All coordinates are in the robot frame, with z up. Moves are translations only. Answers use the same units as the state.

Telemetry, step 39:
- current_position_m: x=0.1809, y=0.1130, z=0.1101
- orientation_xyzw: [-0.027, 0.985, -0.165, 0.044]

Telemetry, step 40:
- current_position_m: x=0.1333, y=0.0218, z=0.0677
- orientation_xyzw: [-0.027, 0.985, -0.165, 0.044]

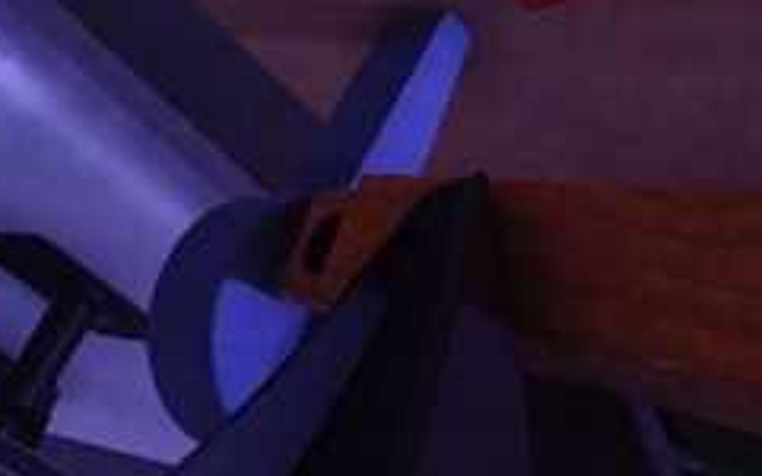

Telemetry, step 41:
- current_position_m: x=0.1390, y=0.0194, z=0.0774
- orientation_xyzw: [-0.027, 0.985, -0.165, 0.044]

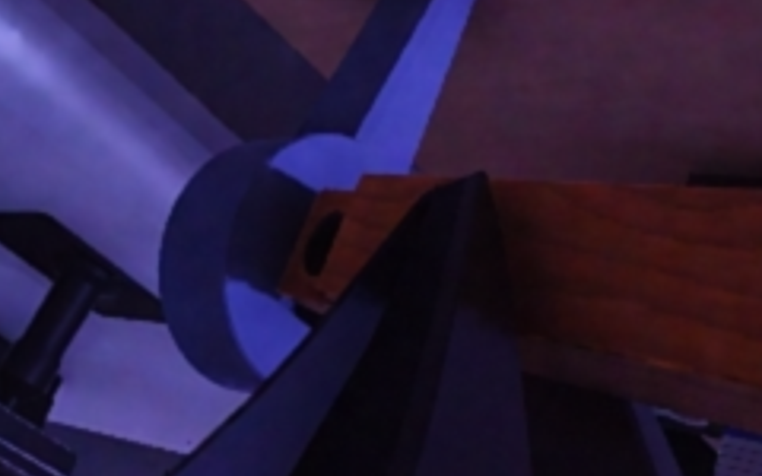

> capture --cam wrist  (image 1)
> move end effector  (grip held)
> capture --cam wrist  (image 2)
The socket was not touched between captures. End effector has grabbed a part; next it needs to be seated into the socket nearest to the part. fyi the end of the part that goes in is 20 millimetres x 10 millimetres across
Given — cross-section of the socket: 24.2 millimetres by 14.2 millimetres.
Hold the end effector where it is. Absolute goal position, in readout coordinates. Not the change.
x=0.1390, y=0.0194, z=0.0774
